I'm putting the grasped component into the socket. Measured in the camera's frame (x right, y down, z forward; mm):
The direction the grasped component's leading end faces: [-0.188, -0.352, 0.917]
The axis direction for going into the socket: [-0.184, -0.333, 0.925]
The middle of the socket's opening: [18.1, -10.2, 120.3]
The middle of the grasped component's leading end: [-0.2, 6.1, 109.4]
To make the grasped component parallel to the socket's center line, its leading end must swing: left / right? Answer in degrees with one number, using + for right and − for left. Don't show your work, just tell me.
0
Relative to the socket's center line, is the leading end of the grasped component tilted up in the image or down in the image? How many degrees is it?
up, 1 degree
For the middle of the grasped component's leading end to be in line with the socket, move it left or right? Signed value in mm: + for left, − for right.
-20.9
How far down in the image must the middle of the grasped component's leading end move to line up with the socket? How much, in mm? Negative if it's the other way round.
-11.7
